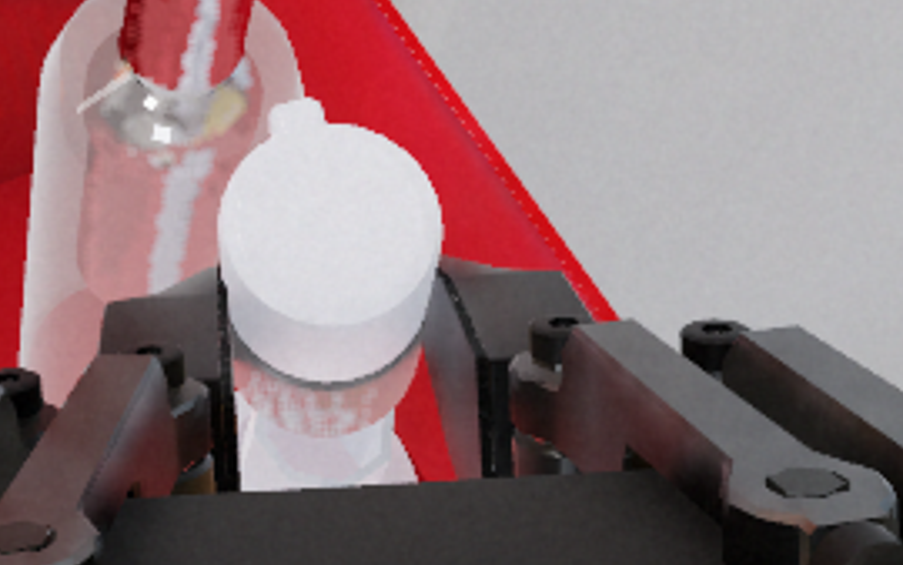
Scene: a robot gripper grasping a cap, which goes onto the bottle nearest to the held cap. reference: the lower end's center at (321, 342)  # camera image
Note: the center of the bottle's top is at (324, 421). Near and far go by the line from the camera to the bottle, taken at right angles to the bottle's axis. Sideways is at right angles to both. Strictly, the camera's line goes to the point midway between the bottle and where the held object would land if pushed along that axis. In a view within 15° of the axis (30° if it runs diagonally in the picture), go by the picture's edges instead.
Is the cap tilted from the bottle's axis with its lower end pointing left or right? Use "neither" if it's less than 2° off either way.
right
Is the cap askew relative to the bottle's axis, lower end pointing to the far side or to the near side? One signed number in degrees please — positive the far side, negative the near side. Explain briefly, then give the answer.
Lower end at (321, 342)
30 mm back along its center line: (327, 265)
If it were straight, that would be at (363, 220)
The difference has a component of 51.3 px to the near side
At about 7.42 px/mm, that's 51.3 / 7.42 = 6.9 mm
Its back end leans asin(6.9 / 30) = 13° that way, so its lower end points to the far side
Final answer: +13
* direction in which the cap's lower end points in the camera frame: [0.03, 0.46, 0.89]
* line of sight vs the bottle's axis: 27°
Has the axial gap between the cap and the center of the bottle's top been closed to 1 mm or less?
no
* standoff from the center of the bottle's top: 21.2 mm
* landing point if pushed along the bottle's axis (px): (296, 414)
